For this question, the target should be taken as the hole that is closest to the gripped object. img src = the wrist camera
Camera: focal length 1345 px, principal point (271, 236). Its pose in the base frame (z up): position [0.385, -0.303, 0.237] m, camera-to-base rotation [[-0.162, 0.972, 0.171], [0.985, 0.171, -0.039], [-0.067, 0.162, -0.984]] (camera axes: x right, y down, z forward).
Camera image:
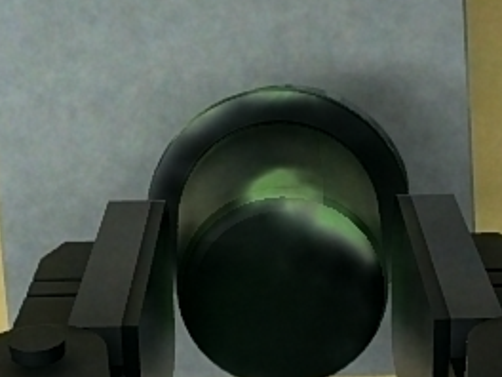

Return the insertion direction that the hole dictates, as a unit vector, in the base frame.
[0.00, 0.00, -1.00]
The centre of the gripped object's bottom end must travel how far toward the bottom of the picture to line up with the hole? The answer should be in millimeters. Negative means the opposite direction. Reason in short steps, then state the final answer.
Leading end at (278, 215), hole at (287, 209)
Gap along the axis ≈ 22.1 mm
Pushed straight in, it lands at (287, 193)
Its miss has a component of 16.2 px toward the top of the picture
Scale that way ≈ 6.75 px/mm
Offset = 16.2 / 6.75 = 2.4 mm
Answer: 2.4
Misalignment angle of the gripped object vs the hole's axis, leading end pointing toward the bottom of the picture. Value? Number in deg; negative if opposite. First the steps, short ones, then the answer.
Leading end at (278, 215)
20 mm back along its center line: (281, 268)
If it were straight, that would be at (267, 241)
The difference has a component of 28.2 px toward the bottom of the picture
At about 8.48 px/mm, that's 28.2 / 8.48 = 3.3 mm
Its tail end leans asin(3.3 / 20) = 9° that way, so its leading end points toward the top of the picture
Answer: -9
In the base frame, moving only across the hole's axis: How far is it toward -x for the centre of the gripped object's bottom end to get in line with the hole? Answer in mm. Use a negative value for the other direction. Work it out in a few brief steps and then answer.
Move to the right ≈ 0.0 mm, along [-0.16, 0.99, 0.00]
Move toward the bottom of the picture ≈ 2.4 mm, along [0.99, 0.16, 0.00]
x: 0.0 × -0.16 + 2.4 × 0.99 = 2.4 mm
Answer: -2.4
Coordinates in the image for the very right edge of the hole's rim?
(412, 210)
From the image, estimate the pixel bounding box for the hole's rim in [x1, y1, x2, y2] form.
[164, 84, 412, 330]
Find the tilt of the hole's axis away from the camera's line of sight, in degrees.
9 degrees
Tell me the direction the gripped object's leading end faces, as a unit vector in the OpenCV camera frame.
[-0.01, -0.32, 0.95]
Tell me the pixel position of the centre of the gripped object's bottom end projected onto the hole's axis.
(278, 233)
